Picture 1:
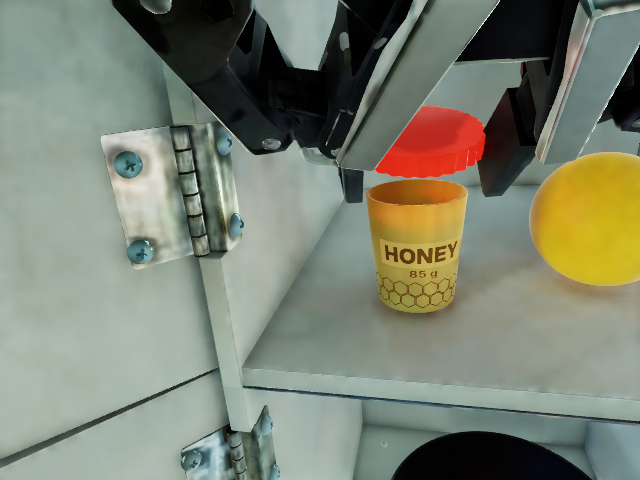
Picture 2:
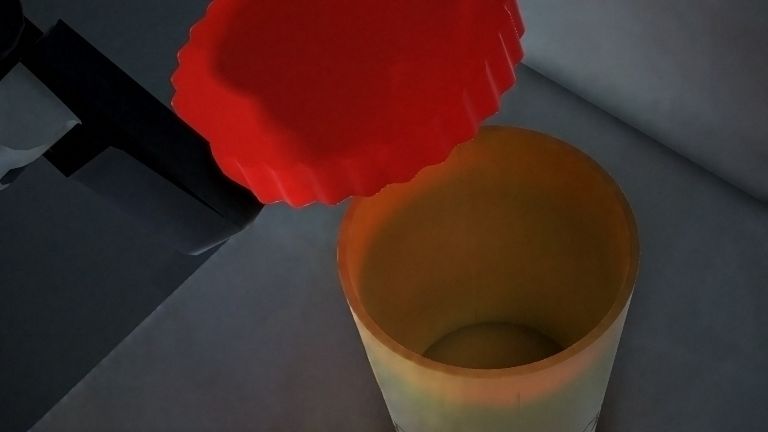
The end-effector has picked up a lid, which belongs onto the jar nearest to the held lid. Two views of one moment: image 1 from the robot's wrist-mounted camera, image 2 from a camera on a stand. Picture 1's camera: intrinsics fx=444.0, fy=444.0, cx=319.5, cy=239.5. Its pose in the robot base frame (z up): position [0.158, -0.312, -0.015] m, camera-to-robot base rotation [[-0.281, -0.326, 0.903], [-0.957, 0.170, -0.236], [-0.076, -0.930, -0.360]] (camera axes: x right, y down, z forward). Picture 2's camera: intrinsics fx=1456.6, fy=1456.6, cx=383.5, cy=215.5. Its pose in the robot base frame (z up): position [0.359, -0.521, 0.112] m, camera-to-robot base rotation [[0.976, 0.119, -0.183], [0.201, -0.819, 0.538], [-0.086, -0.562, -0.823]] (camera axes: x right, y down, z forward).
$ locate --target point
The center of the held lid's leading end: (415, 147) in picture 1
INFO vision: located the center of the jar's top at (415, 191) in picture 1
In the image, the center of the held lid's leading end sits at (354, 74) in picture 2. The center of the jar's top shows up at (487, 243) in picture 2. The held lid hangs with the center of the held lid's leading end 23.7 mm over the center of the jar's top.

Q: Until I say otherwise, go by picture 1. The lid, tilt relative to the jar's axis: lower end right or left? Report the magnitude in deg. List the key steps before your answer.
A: Lower end at (415, 147)
10 mm back along its center line: (417, 122)
If it were straight, that would be at (416, 120)
The difference has a component of 1.2 px right
At about 2.72 px/mm, that's 1.2 / 2.72 = 0.4 mm
Its tail end leans asin(0.4 / 10) = 2° that way, so its lower end points left
So: 2° left
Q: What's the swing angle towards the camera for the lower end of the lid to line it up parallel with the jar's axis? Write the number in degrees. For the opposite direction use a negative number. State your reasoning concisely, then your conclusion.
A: If it were straight, the lid would be seen about 80° from end-on
It's seen about 65° from end-on
Its tail end leans 80 - 65 = 15° towards the camera, so its lower end points away from the camera
So: 15
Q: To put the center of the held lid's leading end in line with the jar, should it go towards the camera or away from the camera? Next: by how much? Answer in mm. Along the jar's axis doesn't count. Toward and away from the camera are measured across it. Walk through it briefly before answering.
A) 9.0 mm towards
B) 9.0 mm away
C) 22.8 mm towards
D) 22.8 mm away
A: Picture 1: lower end at (415, 147), jar at (415, 191)
Picture 2: lower end at (354, 74), jar at (487, 243)
Let g be the gap along the axis, d the offset away from picture 1's camera, and s the offset to the right in picture 1
s ≈ 0.1 mm
In picture 1 it looks 16.8 mm out along the axis: 0.96 g + 0.27 d = 16.8
In picture 2 it looks -17.6 mm across the axis (right is positive): 0.77 d - 0.64 s = -17.6
Solving: g = 23.9 mm, d = -22.8 mm
So: D
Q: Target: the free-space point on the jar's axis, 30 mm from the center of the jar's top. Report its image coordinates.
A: (415, 123)
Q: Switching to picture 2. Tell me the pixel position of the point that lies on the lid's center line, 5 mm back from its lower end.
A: (342, 48)
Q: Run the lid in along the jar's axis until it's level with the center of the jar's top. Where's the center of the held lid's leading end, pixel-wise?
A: (369, 171)
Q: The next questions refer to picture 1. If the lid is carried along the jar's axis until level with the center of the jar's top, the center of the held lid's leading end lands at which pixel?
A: (415, 206)
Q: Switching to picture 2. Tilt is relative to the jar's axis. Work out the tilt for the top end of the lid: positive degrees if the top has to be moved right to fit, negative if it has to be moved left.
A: +13°
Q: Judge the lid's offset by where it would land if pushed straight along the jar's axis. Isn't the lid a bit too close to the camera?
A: No
